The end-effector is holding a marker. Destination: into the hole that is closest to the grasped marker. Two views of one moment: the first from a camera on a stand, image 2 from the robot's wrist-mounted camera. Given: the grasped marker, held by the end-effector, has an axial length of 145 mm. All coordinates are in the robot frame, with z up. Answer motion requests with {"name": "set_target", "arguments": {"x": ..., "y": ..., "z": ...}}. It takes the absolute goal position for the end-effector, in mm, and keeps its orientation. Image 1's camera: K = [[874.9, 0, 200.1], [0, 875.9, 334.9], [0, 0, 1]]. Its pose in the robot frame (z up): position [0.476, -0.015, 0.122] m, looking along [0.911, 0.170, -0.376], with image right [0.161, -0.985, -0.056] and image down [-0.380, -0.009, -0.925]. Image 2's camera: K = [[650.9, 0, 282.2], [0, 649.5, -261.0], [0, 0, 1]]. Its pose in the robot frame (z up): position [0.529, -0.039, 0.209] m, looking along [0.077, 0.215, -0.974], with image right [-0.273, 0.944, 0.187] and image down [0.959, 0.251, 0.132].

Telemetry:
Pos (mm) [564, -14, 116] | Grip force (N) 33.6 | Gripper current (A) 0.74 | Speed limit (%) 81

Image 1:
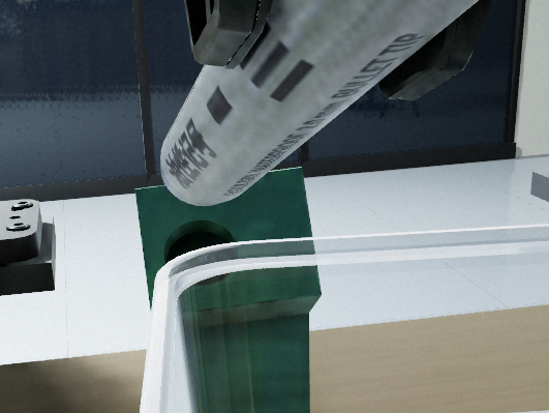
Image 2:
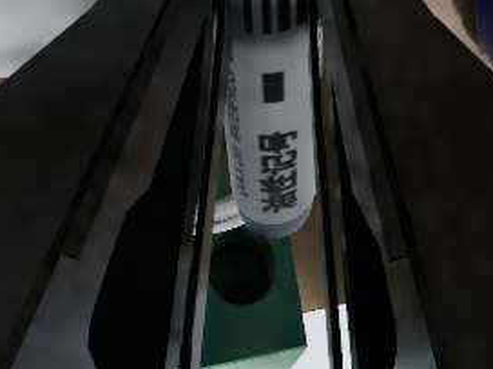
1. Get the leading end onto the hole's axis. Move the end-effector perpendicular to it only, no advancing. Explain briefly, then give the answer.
Now at [564, -14, 116]
Move by [-2, 1, -3]
x: 564 - 2 = 562
y: -14 + 1 = -13
z: 116 - 3 = 113
So: {"name": "set_target", "arguments": {"x": 562, "y": -13, "z": 113}}

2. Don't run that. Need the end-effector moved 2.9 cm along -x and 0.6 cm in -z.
{"name": "set_target", "arguments": {"x": 535, "y": -14, "z": 110}}
